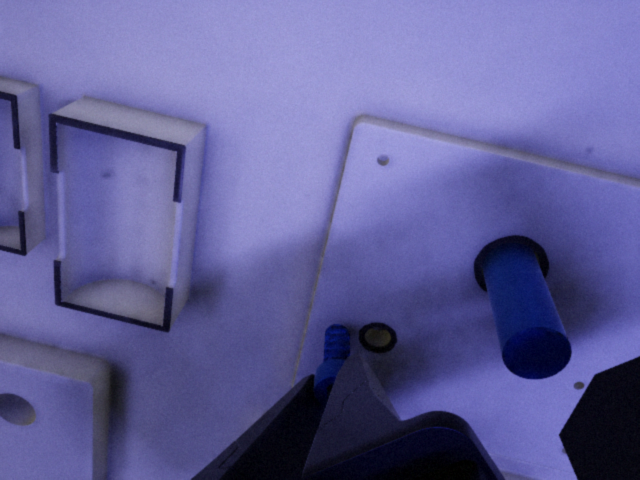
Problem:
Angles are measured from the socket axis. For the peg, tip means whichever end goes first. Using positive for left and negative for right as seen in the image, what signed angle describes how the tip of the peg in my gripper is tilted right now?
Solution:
5°
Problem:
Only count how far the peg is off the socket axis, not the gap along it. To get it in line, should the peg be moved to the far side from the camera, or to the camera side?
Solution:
To the far side from the camera, 2 mm.
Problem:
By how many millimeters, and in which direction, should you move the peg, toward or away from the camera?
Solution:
2 mm away from the camera
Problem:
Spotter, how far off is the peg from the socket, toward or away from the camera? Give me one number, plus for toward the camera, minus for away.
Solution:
+2 mm
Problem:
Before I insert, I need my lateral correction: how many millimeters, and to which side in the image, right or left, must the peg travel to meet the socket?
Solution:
13 mm, right
